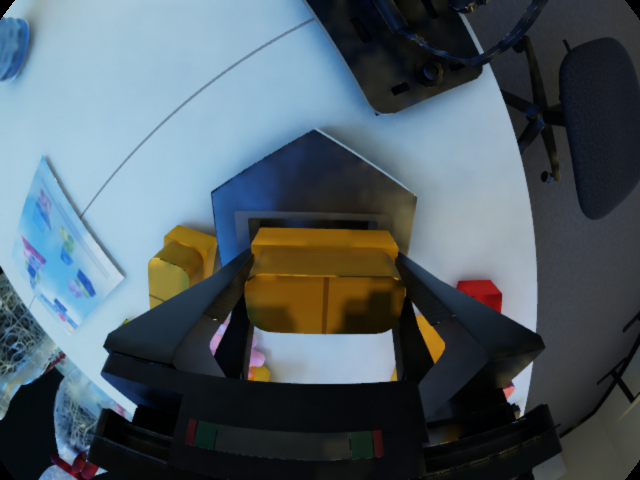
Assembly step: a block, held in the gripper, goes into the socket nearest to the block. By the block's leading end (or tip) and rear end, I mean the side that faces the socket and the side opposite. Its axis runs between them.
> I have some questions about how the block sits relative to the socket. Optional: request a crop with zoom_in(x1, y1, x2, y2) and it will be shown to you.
zoom_in(180, 120, 490, 430)
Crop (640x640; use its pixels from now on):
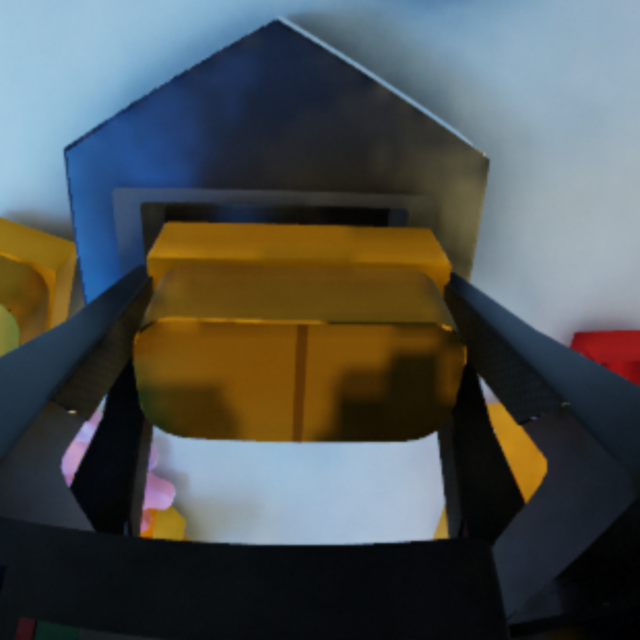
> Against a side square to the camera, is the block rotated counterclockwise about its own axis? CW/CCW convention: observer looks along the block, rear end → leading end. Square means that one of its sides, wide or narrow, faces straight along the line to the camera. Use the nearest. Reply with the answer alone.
no
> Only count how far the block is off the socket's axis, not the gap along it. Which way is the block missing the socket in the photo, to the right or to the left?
It's missing it to the right.
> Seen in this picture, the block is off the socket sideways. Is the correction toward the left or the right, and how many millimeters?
Toward the left, 6 mm
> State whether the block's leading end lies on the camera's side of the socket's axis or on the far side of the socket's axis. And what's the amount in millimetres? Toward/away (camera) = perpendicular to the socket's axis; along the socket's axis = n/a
far side, 3 mm
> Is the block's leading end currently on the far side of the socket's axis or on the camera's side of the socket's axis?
far side
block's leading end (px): (296, 283)
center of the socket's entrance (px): (272, 266)
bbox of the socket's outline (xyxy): [139, 201, 408, 323]
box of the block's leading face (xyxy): [164, 221, 432, 338]
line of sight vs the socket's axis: 27 degrees
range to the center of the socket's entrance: 13.4 cm
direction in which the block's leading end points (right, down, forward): [0.00, -0.42, 0.91]
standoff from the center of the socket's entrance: 3 mm
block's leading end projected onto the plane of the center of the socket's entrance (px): (296, 277)
